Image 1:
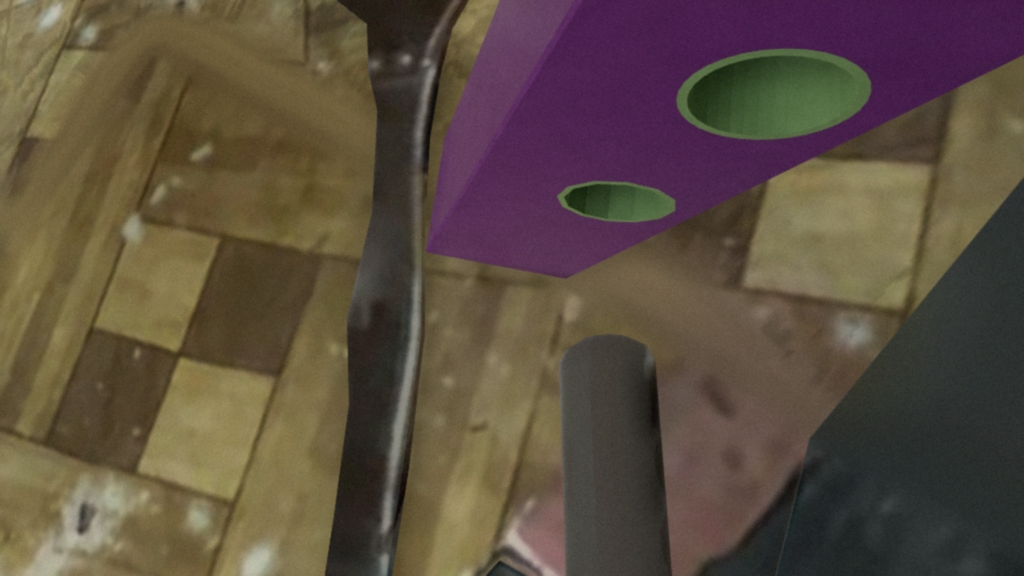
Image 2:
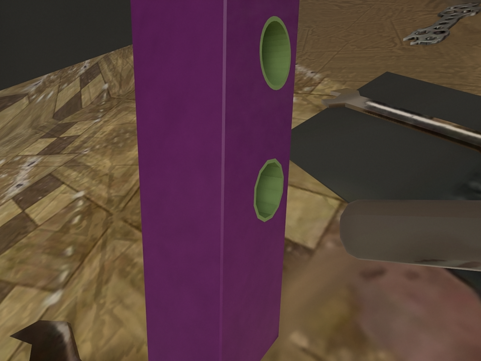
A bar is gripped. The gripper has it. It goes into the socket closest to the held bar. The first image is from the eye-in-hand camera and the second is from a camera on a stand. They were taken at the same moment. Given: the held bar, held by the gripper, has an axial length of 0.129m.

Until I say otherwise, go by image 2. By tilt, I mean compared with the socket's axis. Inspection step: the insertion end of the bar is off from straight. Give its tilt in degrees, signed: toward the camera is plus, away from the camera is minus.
3°
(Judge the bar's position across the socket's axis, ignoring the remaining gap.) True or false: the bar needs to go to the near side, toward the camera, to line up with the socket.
True
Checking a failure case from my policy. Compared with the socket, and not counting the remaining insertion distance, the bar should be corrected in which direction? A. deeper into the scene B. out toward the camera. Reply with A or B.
B
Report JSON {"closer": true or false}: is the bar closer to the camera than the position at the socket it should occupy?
{"closer": false}
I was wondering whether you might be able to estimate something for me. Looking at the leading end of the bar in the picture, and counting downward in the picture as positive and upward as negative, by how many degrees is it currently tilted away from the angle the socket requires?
+9°
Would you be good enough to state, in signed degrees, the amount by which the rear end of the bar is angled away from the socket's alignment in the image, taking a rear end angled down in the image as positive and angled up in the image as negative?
-9°
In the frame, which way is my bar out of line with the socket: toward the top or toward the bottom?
bottom
